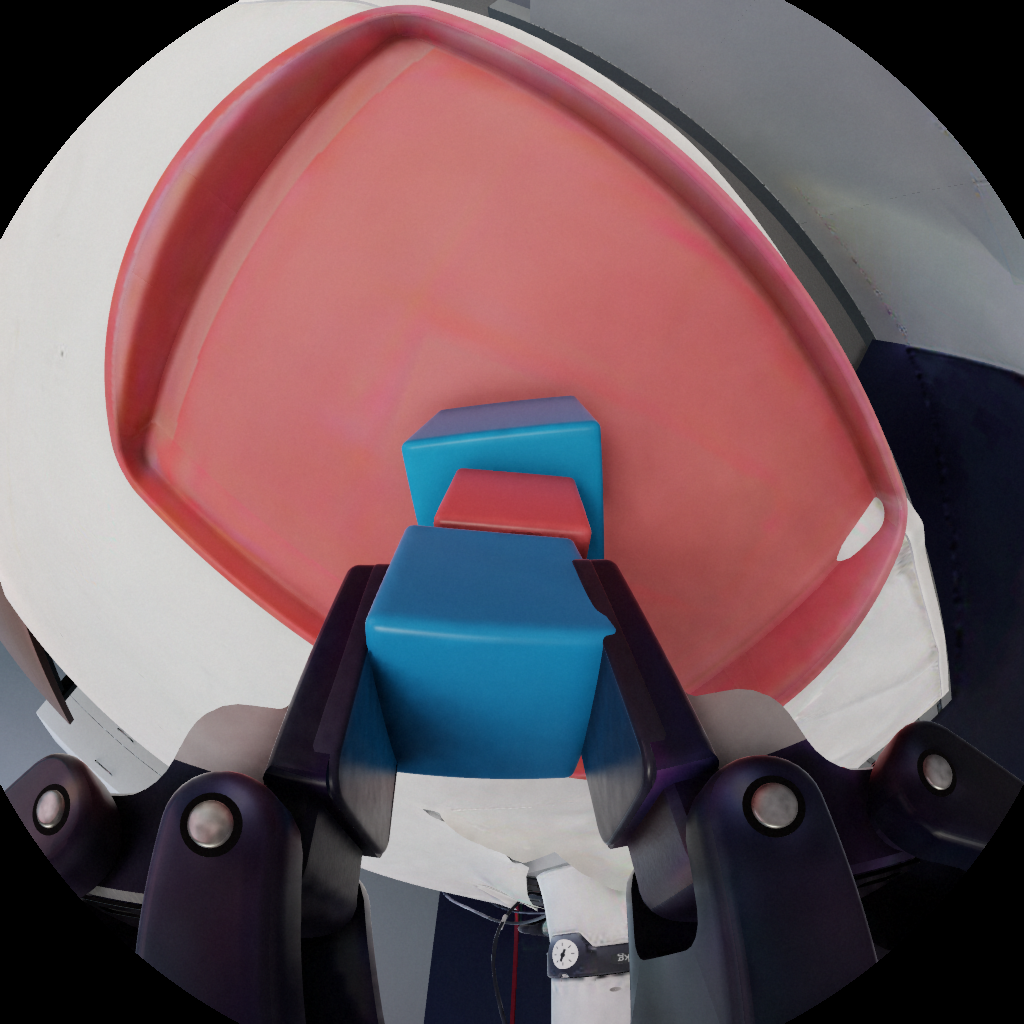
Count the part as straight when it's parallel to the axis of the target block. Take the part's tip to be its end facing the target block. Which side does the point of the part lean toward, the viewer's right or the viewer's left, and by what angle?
The viewer's left, 5°
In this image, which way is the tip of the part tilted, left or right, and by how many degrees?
Left, 5 degrees
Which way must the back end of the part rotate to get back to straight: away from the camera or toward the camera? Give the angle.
Away from the camera, 5°
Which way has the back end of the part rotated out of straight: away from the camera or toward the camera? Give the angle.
Toward the camera, 5°
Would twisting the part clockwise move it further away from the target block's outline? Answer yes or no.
Yes
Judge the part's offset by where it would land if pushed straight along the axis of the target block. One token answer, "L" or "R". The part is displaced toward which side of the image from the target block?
L
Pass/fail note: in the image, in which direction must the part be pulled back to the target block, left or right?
Right
